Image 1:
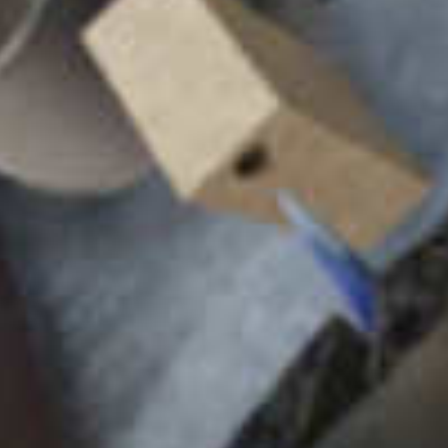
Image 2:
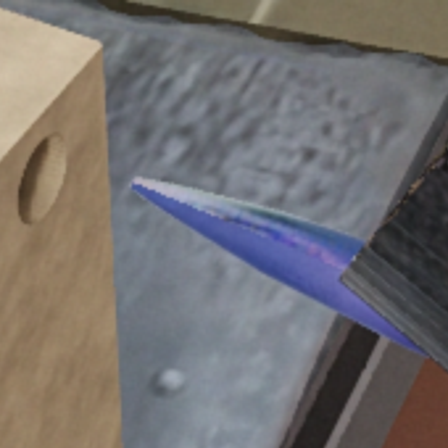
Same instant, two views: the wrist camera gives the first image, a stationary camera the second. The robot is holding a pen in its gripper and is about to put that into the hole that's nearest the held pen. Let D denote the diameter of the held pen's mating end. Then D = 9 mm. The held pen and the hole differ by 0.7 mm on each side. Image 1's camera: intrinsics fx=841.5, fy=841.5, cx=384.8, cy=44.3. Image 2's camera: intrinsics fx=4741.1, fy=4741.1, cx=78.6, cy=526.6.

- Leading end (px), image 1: (279, 189)
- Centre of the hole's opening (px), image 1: (256, 160)
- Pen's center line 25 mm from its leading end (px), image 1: (357, 284)
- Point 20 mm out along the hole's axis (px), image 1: (306, 231)
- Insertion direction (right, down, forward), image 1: [-0.57, -0.63, 0.53]
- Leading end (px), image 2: (132, 182)
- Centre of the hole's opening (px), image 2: (42, 179)
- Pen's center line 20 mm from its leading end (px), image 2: (300, 254)
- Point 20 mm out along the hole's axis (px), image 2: (205, 236)
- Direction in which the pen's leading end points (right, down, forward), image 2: [-0.88, -0.40, 0.27]
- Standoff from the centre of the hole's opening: 10.5 mm
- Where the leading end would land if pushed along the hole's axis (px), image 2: (47, 152)
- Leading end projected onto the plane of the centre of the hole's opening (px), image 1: (253, 152)

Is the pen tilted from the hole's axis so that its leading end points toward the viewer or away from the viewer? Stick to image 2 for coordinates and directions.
Toward

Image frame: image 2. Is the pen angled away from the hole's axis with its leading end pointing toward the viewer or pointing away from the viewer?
Toward

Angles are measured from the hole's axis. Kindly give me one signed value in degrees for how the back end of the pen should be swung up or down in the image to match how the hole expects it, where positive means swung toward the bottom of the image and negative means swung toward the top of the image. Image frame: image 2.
-4°

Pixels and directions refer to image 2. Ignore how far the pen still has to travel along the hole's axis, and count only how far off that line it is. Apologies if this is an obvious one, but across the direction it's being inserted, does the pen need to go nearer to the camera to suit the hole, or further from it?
further

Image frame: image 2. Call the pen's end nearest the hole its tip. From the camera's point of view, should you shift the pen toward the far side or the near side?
The far side

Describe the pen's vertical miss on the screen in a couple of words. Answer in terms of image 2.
Too far up
